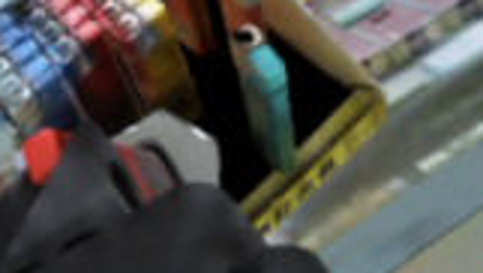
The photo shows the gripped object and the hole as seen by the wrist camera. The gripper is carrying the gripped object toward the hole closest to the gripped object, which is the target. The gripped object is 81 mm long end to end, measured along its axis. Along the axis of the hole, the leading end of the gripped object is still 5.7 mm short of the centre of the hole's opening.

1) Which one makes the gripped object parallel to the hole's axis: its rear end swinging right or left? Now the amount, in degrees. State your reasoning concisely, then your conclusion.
Leading end at (159, 184)
50 mm back along its center line: (101, 180)
If it were straight, that would be at (152, 215)
The difference has a component of 52.6 px left
At about 3.65 px/mm, that's 52.6 / 3.65 = 14.4 mm
Its rear end leans asin(14.4 / 50) = 17° that way, so its leading end points right
So: right, 17 deg
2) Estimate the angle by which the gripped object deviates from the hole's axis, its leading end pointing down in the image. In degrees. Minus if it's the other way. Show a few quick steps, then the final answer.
Leading end at (159, 184)
50 mm back along its center line: (101, 180)
If it were straight, that would be at (152, 215)
The difference has a component of 32.2 px up in the image
At about 3.8 px/mm, that's 32.2 / 3.8 = 8.5 mm
Its rear end leans asin(8.5 / 50) = 10° that way, so its leading end points down in the image
So: 10
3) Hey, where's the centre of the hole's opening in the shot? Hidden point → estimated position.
(160, 181)
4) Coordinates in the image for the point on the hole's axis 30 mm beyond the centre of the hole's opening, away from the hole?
(156, 196)
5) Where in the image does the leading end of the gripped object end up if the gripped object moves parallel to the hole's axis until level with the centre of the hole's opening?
(160, 182)
